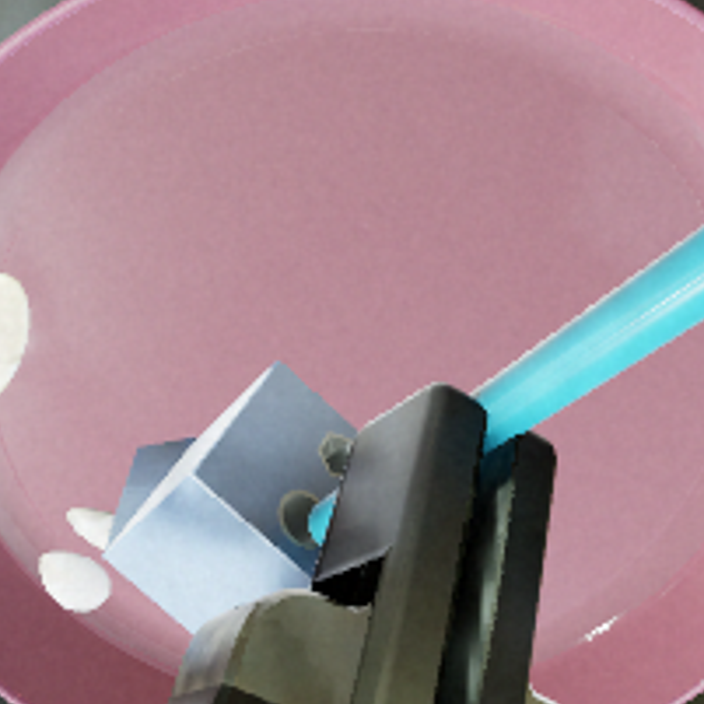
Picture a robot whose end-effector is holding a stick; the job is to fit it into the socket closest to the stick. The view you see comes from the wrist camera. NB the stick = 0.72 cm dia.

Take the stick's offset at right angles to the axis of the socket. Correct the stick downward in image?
No
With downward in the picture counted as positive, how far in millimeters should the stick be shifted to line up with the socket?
-3.0 mm
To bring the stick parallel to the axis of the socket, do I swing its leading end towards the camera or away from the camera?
towards
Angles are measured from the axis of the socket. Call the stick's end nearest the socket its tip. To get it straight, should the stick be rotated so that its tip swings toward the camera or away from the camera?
Toward the camera
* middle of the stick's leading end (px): (326, 527)
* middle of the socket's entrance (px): (304, 518)
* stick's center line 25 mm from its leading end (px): (422, 463)
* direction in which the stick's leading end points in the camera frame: [-0.53, 0.55, 0.65]
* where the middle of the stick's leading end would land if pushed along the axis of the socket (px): (313, 536)
